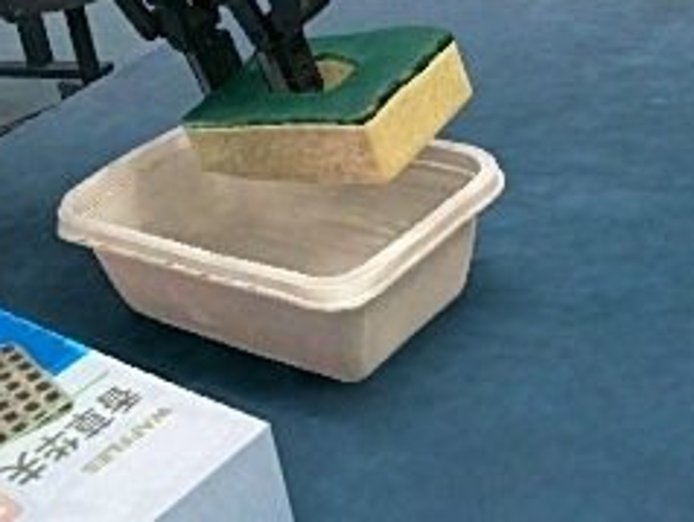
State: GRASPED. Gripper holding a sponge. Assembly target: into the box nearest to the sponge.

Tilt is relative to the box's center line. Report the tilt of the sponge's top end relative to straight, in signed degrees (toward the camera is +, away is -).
+4°
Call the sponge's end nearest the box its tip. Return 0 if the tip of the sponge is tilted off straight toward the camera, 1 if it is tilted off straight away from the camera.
1
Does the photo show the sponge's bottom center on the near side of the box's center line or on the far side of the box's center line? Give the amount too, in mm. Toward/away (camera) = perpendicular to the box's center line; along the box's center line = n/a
Hard to tell from this view: probably between 1.0 mm to the near side and 13.0 mm to the far side. I'd look again from closer, or from another side.
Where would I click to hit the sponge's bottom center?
[329, 133]
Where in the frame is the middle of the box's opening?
[266, 184]
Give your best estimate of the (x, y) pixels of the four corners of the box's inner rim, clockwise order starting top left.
[53, 209], [217, 114], [498, 159], [337, 288]
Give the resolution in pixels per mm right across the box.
2.3
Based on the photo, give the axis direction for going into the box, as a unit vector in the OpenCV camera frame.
[0.18, 0.87, 0.46]
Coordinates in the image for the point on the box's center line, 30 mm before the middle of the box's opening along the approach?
[252, 121]
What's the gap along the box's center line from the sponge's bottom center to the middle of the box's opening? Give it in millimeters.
17.0 mm
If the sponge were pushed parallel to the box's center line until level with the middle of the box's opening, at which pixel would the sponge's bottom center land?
[336, 169]
